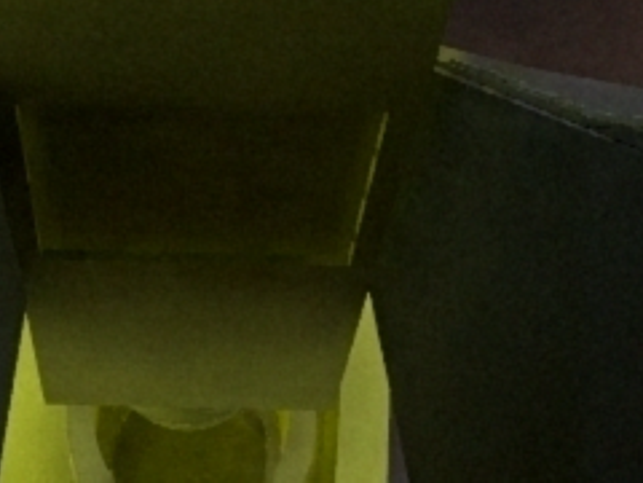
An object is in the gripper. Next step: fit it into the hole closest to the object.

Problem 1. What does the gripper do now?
Move the object 0.8 mm to the right and 5.0 mm nearer to the camera. Then push it straight in.
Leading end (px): (187, 341)
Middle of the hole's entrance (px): (190, 410)
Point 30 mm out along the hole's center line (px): (195, 315)
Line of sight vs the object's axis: 18.8 degrees
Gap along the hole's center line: 8.6 mm
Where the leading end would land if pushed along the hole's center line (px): (186, 367)
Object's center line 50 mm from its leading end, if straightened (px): (195, 145)
